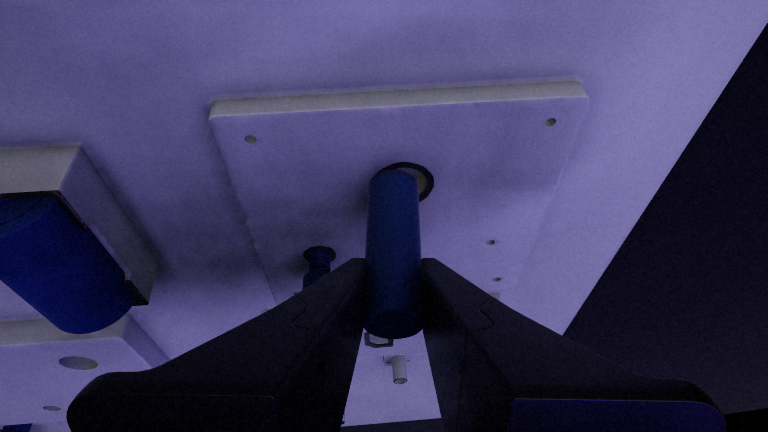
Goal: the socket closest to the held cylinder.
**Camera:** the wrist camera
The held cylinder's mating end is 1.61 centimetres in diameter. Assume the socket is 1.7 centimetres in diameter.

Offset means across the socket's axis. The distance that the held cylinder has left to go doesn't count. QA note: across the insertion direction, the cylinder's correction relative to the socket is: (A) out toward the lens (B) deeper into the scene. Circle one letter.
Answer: B
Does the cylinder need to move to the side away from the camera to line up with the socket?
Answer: Yes
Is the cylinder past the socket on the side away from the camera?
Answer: No
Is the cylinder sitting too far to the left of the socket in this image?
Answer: Yes
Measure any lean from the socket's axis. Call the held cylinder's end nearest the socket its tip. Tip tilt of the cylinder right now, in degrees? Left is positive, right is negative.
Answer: -5°
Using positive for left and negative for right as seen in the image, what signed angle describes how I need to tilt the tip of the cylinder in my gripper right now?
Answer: 5°
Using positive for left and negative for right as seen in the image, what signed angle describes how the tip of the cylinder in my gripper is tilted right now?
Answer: -5°
